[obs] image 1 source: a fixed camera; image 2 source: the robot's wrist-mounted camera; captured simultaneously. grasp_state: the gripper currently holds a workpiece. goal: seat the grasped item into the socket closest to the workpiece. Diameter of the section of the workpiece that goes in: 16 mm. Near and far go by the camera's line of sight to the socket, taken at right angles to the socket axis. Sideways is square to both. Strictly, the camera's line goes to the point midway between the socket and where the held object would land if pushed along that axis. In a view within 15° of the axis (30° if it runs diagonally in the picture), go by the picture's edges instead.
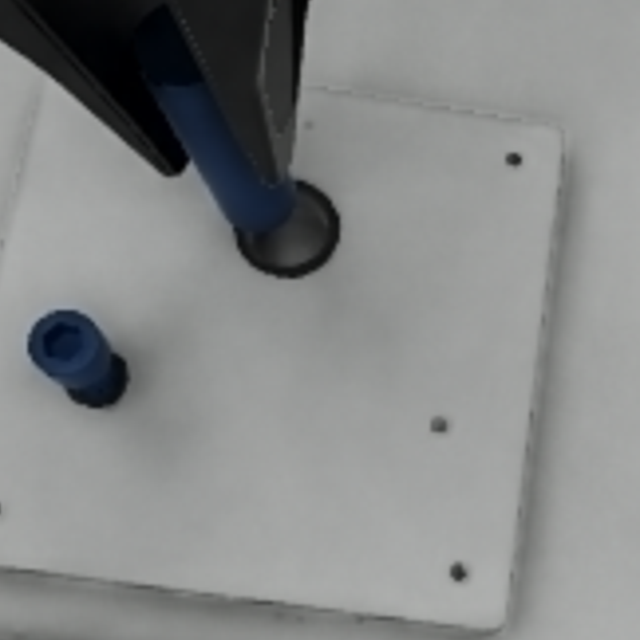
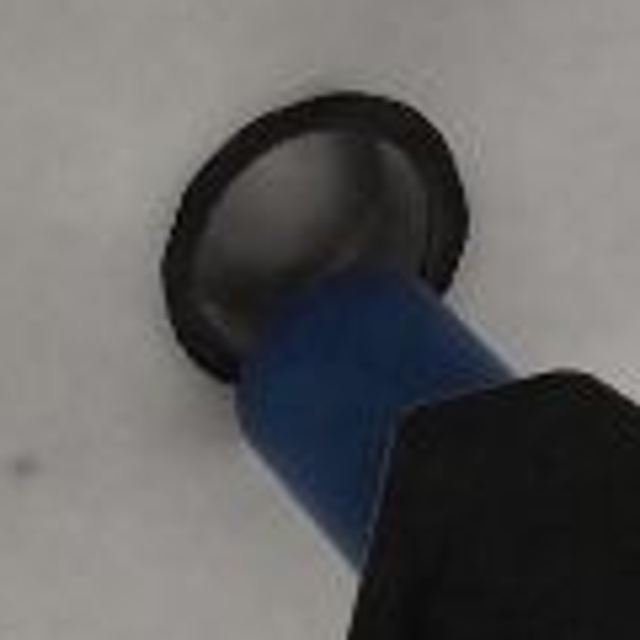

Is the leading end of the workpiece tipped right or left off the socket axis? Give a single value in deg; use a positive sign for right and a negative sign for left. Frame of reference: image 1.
4
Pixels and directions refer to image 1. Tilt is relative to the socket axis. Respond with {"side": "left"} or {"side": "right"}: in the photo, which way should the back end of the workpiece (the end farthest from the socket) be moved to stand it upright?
{"side": "right"}
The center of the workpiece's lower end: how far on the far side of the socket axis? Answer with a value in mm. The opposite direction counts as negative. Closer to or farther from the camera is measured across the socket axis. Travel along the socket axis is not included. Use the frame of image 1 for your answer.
5.8
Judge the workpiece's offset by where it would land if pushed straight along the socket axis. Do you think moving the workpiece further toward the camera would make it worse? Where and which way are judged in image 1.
No
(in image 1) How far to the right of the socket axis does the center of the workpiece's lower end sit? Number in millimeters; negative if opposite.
-3.9
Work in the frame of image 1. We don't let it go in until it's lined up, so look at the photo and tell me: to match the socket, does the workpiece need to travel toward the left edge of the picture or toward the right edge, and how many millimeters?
Toward the right edge, 3.9 mm
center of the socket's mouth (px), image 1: (287,227)
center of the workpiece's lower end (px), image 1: (258,197)
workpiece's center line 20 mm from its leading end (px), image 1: (233,146)
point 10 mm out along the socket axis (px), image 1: (280,204)
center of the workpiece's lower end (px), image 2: (342,369)
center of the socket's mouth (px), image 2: (318,250)
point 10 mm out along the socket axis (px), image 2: (381,316)
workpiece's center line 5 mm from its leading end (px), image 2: (377,407)
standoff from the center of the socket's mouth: 4.1 mm
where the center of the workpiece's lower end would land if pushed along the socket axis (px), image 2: (317,342)
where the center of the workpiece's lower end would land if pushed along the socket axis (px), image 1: (261,207)
